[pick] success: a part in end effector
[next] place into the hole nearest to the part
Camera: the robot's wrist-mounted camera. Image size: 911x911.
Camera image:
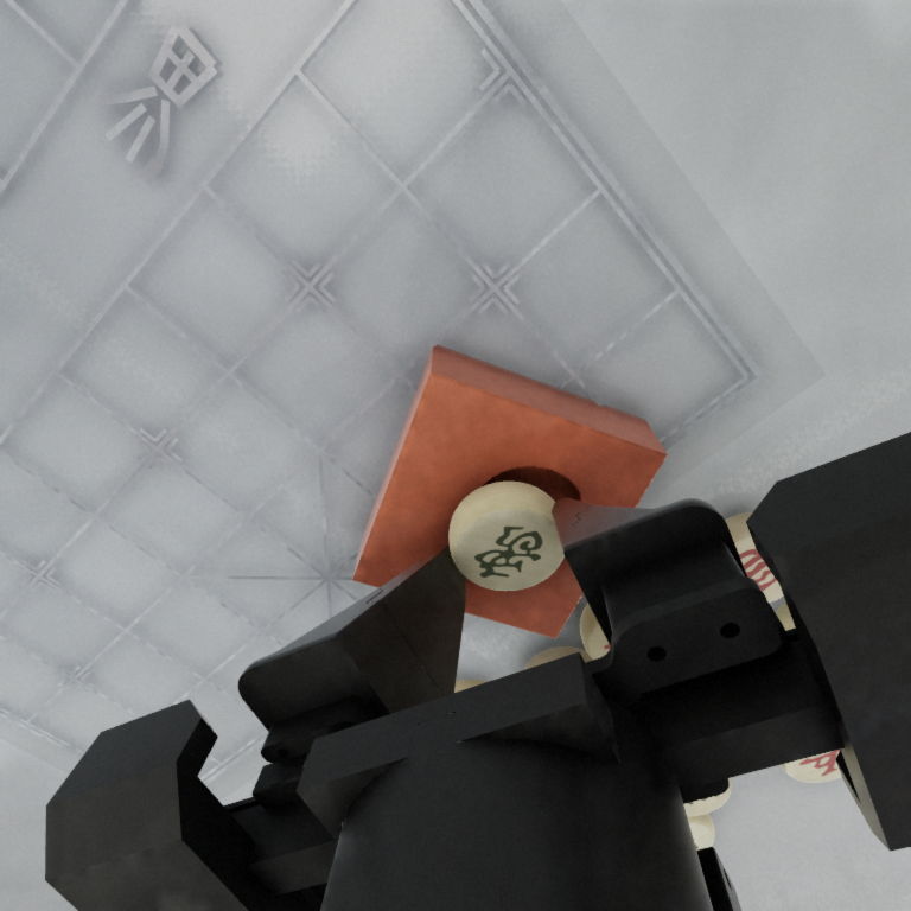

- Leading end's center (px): [505, 523]
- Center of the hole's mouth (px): [526, 516]
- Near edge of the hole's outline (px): [519, 467]
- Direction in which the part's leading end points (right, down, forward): [-0.02, -0.56, 0.83]
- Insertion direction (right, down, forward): [0.00, -0.47, 0.88]
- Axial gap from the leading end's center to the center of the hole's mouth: 2 mm
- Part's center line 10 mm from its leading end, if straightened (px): [508, 541]

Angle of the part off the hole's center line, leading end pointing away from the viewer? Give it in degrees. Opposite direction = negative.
-6

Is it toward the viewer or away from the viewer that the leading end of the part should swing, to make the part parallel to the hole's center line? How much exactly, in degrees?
Away, 6°
